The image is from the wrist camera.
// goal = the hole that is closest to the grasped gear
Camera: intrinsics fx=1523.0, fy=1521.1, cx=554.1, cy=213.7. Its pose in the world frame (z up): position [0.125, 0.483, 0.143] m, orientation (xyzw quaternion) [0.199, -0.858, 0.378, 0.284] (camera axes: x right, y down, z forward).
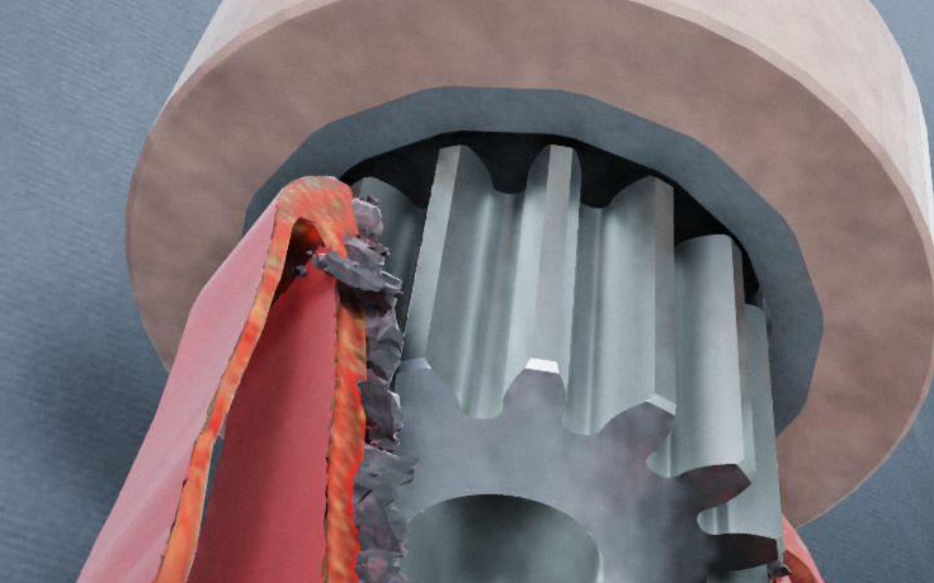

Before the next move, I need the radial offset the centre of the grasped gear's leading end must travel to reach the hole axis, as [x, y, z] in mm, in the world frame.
[-1.7, 0.0, -2.9]
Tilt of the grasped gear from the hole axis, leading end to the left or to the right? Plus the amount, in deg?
left, 4°
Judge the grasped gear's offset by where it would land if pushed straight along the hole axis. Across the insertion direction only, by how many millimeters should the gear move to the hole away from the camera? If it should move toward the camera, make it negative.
+3.3 mm
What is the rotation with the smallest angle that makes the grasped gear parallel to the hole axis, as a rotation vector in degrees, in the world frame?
[-4, 0, -3]
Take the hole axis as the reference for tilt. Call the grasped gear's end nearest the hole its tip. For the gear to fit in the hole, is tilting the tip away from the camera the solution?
No
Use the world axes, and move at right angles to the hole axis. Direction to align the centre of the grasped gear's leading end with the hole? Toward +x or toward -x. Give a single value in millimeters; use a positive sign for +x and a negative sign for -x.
-1.7
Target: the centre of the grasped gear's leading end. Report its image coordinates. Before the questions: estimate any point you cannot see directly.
(521, 334)
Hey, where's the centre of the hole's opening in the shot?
(523, 327)
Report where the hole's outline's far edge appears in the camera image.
(491, 483)
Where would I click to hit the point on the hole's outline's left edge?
(281, 278)
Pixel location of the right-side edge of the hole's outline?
(764, 377)
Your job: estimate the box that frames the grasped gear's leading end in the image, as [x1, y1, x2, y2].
[280, 140, 765, 493]
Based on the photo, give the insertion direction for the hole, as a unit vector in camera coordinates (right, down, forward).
[0.13, -0.63, 0.76]
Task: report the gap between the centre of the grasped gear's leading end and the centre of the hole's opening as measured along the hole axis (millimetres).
4.2 mm
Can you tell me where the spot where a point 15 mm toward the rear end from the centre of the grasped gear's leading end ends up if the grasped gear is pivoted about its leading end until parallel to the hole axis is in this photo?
(494, 464)
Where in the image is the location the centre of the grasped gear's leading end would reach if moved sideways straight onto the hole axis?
(516, 360)
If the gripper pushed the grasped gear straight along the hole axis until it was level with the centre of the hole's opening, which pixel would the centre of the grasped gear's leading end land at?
(528, 301)
